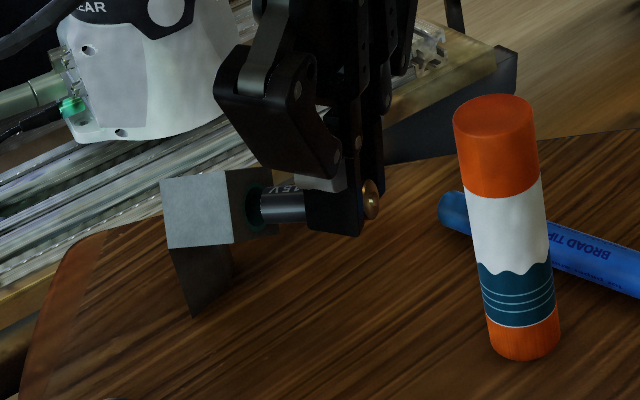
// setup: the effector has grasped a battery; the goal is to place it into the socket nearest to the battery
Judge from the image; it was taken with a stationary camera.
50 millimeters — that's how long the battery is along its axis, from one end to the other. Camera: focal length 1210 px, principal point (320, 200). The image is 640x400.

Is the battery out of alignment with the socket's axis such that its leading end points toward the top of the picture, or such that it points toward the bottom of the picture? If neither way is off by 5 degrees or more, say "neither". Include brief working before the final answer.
Leading end at (267, 205)
30 mm back along its center line: (331, 200)
If it were straight, that would be at (324, 199)
The difference has a component of 2.8 px toward the bottom of the picture
At about 2.56 px/mm, that's 2.8 / 2.56 = 1.1 mm
Its back end leans asin(1.1 / 30) = 2° that way, so its leading end points toward the top of the picture
Answer: neither
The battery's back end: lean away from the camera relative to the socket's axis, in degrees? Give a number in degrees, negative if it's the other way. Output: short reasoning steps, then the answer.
Leading end at (267, 205)
30 mm back along its center line: (331, 200)
If it were straight, that would be at (324, 199)
The difference has a component of 7.5 px further from the camera
At about 1.61 px/mm, that's 7.5 / 1.61 = 4.7 mm
Its back end leans asin(4.7 / 30) = 9° that way, so its leading end points nearer to the camera
Answer: 9
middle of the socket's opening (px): (256, 206)
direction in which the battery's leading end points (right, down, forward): [-0.86, 0.06, 0.51]
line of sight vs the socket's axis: 48 degrees
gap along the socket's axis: 6.4 mm
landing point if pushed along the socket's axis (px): (255, 206)
